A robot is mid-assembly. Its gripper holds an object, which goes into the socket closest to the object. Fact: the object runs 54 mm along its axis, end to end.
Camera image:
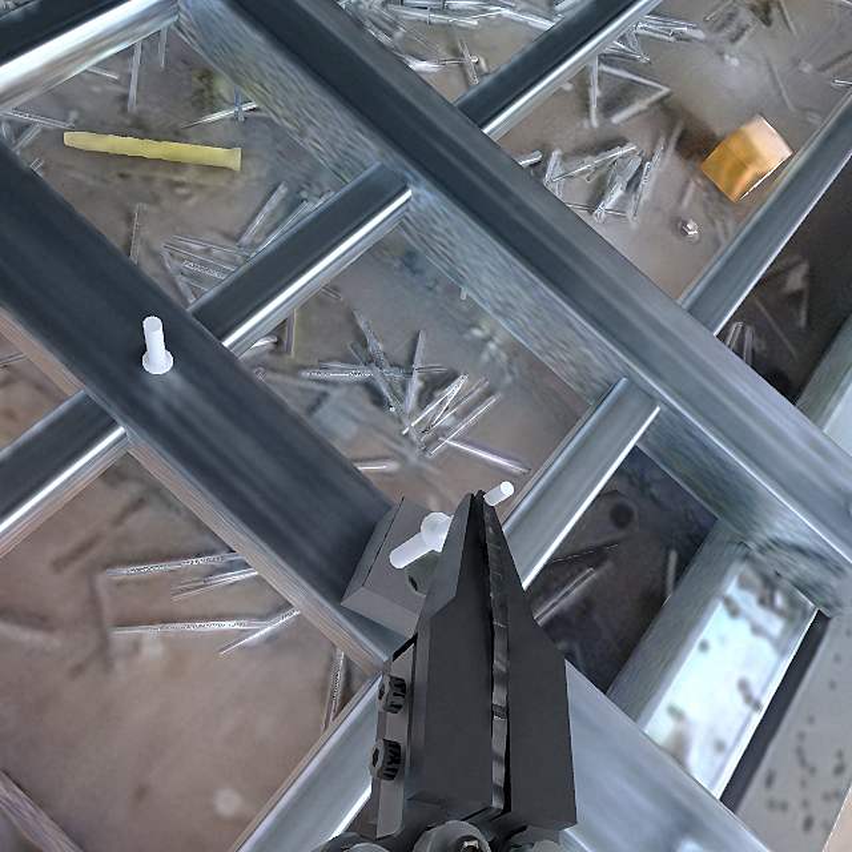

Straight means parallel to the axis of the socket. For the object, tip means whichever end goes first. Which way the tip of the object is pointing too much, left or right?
It points too much to the left.
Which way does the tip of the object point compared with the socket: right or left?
Left
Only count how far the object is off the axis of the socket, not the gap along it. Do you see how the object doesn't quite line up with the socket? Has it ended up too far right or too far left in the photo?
It's ended up too far left.
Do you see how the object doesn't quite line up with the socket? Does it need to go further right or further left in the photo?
It needs to go further right.
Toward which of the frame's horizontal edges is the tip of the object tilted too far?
Toward the bottom edge
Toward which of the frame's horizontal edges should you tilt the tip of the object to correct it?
Toward the top edge
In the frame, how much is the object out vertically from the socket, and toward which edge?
1.7 mm, toward the top edge
